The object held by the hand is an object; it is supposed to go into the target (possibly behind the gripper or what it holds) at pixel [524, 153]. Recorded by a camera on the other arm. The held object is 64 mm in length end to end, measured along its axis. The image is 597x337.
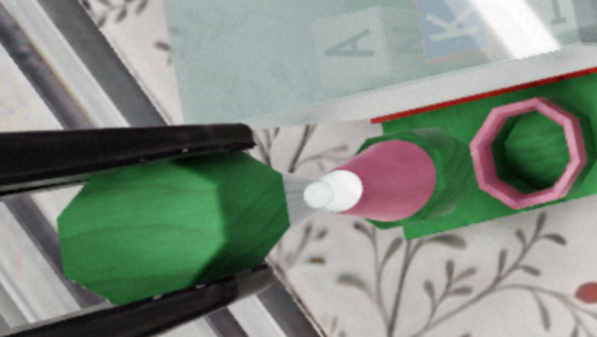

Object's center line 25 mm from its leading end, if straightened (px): [329, 194]
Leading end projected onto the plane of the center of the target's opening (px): [517, 154]
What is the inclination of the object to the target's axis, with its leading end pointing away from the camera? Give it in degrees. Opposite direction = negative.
8
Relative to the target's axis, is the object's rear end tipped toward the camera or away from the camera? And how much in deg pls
8 degrees toward
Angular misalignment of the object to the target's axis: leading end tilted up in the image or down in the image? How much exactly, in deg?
1 degree down
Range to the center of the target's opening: 23.4 cm
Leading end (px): [427, 173]
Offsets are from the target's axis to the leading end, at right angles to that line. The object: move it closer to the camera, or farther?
Closer
